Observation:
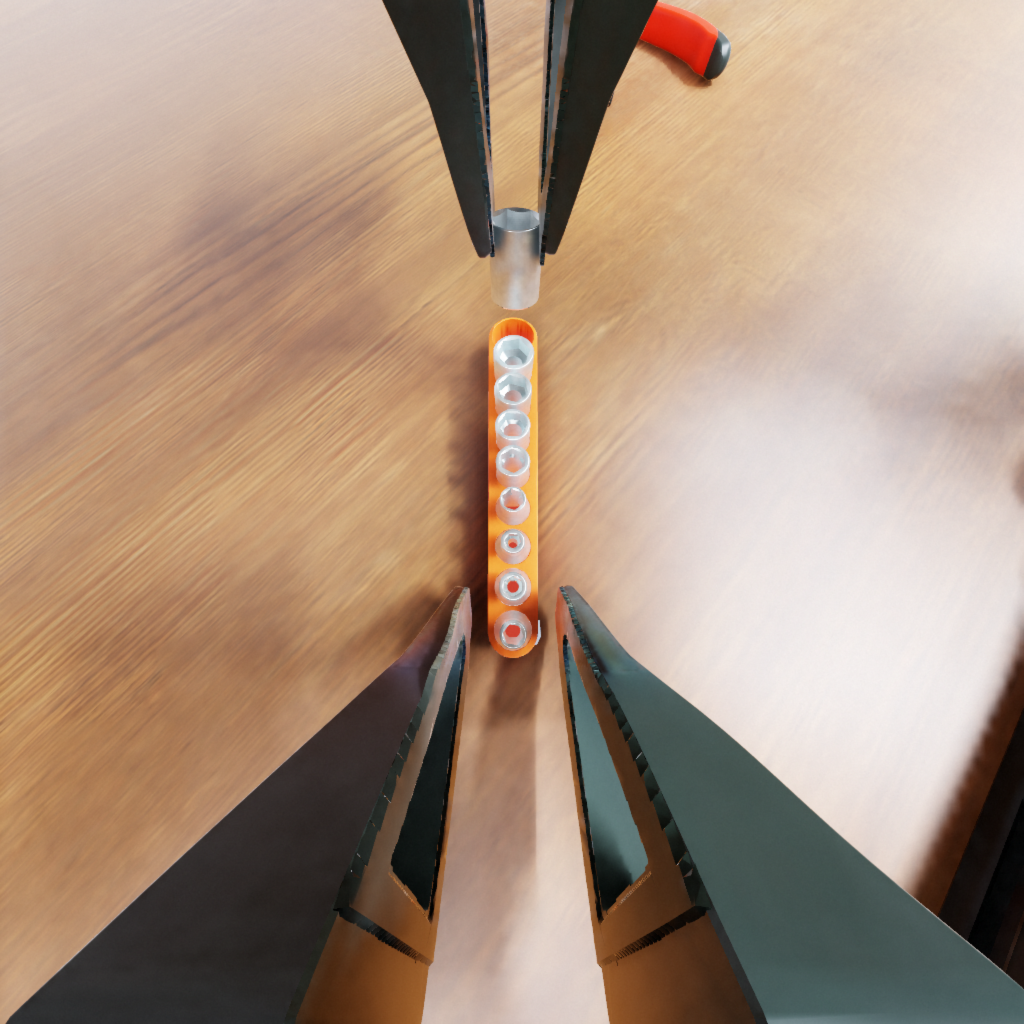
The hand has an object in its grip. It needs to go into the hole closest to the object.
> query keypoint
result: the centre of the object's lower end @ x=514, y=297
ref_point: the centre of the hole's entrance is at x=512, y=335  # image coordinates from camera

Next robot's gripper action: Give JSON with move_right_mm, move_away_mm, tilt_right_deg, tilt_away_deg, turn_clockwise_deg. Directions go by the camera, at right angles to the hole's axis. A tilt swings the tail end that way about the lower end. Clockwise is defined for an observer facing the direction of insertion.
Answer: {"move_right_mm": -0.5, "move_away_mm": 0.3, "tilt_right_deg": -1, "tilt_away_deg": -14, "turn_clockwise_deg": 0}
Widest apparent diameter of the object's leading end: 47 px
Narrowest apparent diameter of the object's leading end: 26 px
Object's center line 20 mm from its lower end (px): x=516, y=220
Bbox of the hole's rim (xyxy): [492, 319, 533, 353]
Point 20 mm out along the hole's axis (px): x=513, y=287
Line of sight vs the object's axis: 63°
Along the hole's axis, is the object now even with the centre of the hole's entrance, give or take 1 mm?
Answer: No
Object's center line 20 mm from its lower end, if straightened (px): x=515, y=231
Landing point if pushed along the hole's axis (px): x=514, y=336
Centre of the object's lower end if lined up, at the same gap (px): x=513, y=296
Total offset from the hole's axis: 0.6 mm
